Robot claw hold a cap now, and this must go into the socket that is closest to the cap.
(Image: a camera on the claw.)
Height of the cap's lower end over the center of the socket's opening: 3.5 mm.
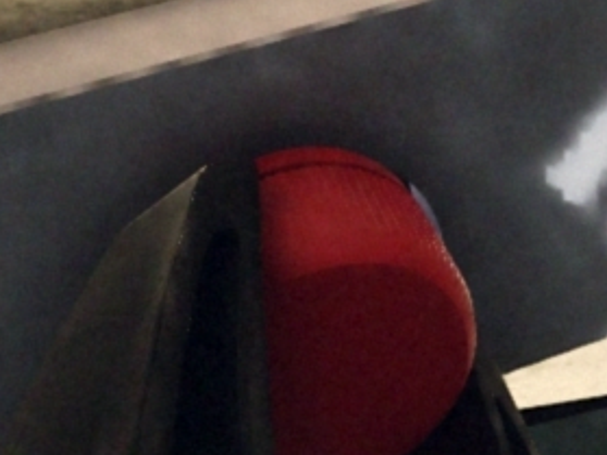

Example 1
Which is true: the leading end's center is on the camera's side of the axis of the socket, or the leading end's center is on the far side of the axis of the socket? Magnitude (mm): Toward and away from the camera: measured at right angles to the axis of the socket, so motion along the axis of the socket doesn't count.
6 mm to the camera's side
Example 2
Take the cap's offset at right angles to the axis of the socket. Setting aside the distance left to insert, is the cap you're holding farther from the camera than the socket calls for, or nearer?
Nearer
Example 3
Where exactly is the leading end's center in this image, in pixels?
(297, 267)
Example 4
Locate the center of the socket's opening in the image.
(303, 287)
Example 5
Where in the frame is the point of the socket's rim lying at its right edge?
(440, 231)
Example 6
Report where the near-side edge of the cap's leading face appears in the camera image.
(258, 156)
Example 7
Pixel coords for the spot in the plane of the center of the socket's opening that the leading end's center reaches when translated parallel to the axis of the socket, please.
(290, 248)
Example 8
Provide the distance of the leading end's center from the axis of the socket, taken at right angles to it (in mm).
6
